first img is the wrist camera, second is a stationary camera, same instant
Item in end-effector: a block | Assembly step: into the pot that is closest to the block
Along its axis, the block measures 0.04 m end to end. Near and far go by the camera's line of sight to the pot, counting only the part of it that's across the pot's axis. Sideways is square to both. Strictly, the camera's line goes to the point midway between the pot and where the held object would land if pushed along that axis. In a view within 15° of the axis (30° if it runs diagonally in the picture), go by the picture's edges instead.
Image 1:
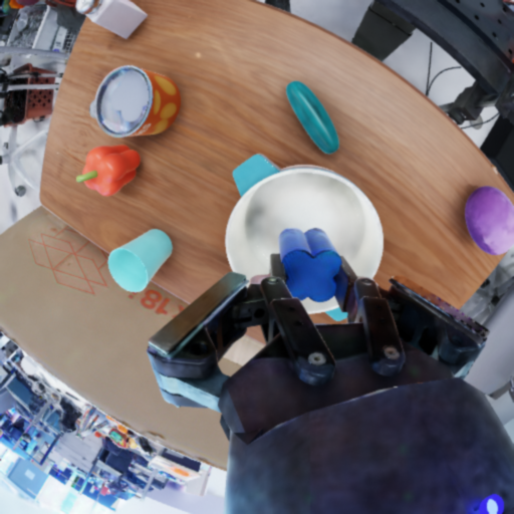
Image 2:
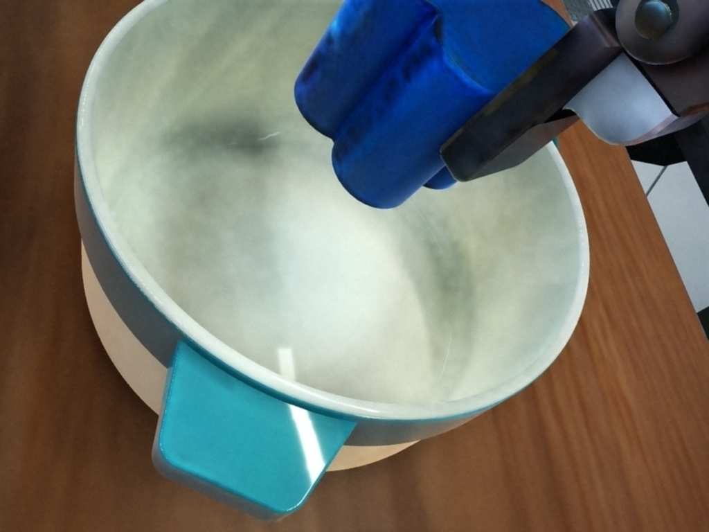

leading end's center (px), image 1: (302, 250)
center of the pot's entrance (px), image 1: (304, 250)
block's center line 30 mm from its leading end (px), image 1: (308, 270)
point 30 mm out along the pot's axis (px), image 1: (303, 269)
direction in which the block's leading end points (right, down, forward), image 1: [0.03, -0.43, 0.90]
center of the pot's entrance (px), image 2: (366, 153)
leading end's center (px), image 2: (381, 129)
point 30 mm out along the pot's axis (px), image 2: (425, 55)
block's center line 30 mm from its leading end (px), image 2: (459, 40)
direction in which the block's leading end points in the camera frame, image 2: [-0.46, 0.38, 0.80]
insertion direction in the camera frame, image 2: [-0.37, 0.50, 0.79]
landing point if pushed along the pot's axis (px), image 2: (371, 146)
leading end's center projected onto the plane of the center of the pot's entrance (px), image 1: (302, 247)
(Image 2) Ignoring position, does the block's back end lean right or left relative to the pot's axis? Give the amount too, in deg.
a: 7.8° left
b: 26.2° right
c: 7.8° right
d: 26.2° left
c
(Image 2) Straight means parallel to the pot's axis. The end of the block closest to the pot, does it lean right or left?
It leans left.
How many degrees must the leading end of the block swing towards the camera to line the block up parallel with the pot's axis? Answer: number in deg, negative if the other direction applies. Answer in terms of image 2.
3.1
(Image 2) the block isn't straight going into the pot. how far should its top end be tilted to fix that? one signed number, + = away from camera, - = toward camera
+3.1°
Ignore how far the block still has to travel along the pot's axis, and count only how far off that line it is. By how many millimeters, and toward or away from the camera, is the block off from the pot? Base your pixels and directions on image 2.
3.0 mm away from the camera.
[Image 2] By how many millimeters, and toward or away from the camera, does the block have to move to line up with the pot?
3.0 mm toward the camera.
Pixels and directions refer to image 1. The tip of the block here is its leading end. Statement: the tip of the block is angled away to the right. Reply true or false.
false
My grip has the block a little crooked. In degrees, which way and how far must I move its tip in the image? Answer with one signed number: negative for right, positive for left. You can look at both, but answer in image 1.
-8.4°
